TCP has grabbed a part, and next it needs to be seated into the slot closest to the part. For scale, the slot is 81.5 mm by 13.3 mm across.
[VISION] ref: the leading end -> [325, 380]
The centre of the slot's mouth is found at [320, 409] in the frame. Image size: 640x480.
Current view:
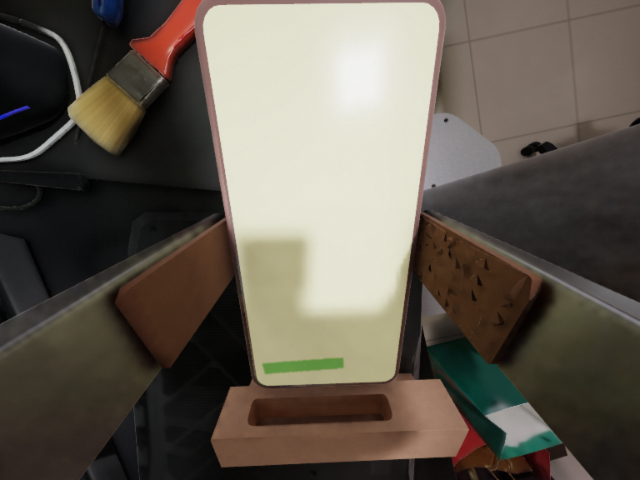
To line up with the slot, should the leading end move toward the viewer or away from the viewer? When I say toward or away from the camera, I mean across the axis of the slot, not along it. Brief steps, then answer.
Leading end at [325, 380], slot at [320, 409]
Gap along the axis ≈ 21.1 mm
Pushed straight in, it lands at [324, 404]
Its miss has a component of 4.9 px away from the viewer
Scale that way ≈ 1.99 px/mm
Offset = 4.9 / 1.99 = 2.5 mm
=> toward

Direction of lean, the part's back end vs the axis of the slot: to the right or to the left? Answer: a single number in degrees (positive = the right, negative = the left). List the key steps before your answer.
Leading end at [325, 380]
50 mm back along its center line: [324, 302]
If it were straight, that would be at [325, 308]
The difference has a component of 1.0 px to the left
At about 2.16 px/mm, that's 1.0 / 2.16 = 0.5 mm
Its back end leans asin(0.5 / 50) = 1° that way, so its leading end points to the right
=> -1

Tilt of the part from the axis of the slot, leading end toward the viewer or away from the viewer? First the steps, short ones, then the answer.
Leading end at [325, 380]
50 mm back along its center line: [324, 302]
If it were straight, that would be at [325, 308]
The difference has a component of 5.9 px away from the viewer
At about 1.48 px/mm, that's 5.9 / 1.48 = 4.0 mm
Its back end leans asin(4.0 / 50) = 5° that way, so its leading end points toward the viewer
=> toward

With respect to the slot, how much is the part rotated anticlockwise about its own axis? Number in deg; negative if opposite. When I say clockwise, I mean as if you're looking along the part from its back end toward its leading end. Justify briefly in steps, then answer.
Across its leading end, its midline runs from [262, 382] to [387, 378]
Matched to the slot, that would run from [262, 383] to [386, 378]
So it's rolled about 1° clockwise
=> -1
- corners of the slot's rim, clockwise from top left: [252, 398], [386, 393], [394, 420], [245, 426]
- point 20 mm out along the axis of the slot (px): [320, 386]
